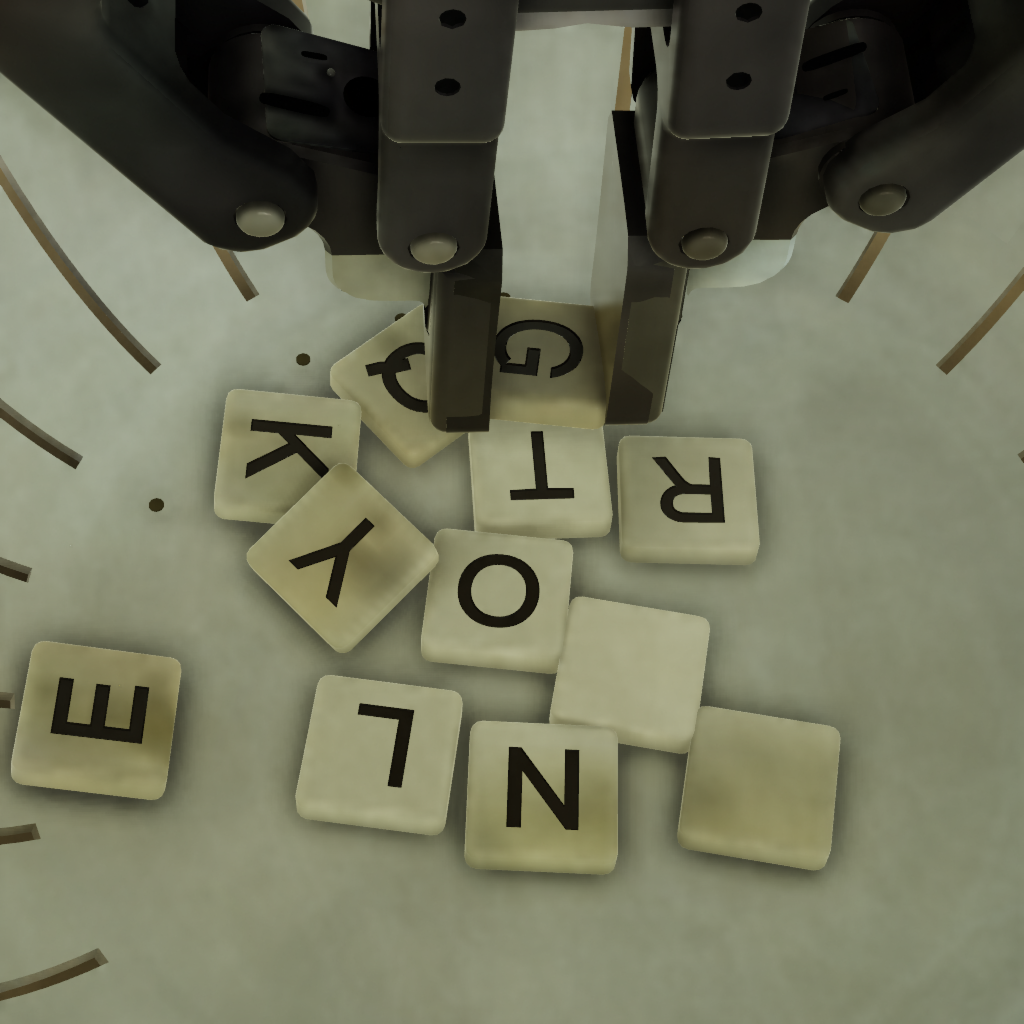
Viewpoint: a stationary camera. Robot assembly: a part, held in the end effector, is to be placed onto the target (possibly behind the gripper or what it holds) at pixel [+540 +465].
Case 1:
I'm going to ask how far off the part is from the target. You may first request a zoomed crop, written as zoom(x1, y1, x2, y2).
zoom(370, 190, 710, 530)
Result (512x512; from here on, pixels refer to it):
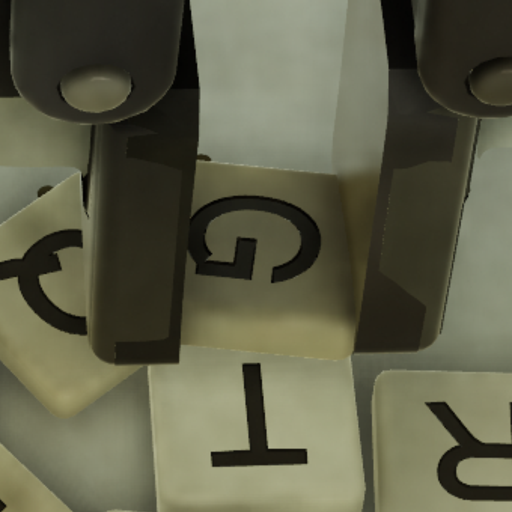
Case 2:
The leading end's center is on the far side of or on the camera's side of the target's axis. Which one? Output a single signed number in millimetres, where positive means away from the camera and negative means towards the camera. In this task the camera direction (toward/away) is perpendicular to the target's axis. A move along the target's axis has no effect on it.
0.4
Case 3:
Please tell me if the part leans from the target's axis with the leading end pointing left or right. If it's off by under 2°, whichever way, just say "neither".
neither
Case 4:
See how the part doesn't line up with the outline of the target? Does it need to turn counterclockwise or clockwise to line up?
counterclockwise
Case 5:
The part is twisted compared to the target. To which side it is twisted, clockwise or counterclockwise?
Clockwise
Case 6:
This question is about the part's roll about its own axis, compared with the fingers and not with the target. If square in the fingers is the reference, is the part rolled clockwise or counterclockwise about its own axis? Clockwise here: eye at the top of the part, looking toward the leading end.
clockwise
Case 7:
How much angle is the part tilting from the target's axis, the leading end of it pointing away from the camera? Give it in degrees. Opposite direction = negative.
-7.6
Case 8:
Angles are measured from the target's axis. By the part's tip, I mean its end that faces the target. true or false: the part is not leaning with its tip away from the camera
true
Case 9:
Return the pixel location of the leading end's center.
[252, 276]
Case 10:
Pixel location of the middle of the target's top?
[256, 414]
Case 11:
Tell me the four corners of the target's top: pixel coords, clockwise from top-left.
[147, 333], [349, 328], [368, 497], [158, 504]
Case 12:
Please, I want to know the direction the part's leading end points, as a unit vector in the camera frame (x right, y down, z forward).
[-0.04, 0.66, 0.75]
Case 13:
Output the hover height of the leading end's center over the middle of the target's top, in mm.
20.0 mm
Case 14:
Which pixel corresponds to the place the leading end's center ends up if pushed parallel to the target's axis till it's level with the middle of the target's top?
[240, 409]
